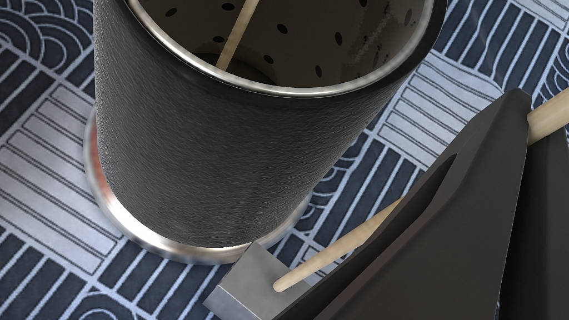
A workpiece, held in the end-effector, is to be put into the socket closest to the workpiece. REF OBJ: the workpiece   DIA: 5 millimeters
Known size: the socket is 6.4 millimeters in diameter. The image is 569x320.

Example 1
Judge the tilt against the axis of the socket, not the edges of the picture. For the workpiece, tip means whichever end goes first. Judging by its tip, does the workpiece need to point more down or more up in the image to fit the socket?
down
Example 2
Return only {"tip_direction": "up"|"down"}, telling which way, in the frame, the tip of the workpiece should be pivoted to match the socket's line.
{"tip_direction": "down"}
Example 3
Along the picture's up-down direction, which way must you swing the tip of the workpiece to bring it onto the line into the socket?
Downward
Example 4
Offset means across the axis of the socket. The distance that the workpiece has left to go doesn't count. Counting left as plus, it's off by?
1.7 mm
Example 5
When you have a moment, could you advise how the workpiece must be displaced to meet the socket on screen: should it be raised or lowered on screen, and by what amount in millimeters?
Raised, 1.2 mm
